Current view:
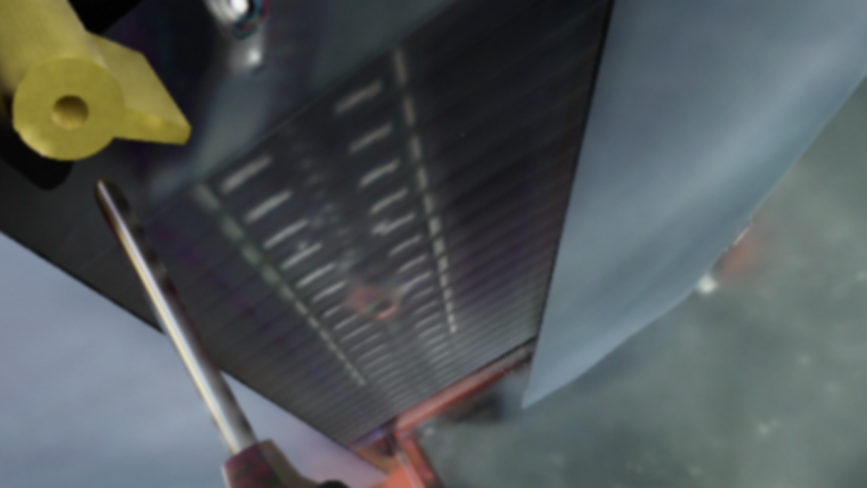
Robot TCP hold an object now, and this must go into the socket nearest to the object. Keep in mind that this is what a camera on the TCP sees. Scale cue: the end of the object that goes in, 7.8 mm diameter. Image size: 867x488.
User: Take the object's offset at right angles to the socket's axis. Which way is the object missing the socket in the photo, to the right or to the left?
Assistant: It's missing it to the left.
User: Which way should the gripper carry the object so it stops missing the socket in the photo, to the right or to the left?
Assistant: It should carry it to the right.
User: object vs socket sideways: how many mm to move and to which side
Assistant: 1.5 mm, right
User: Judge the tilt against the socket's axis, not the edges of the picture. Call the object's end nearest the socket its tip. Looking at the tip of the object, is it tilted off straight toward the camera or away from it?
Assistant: Toward
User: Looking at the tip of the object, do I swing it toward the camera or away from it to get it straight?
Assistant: Away
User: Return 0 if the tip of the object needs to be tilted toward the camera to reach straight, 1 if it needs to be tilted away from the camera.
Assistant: 1
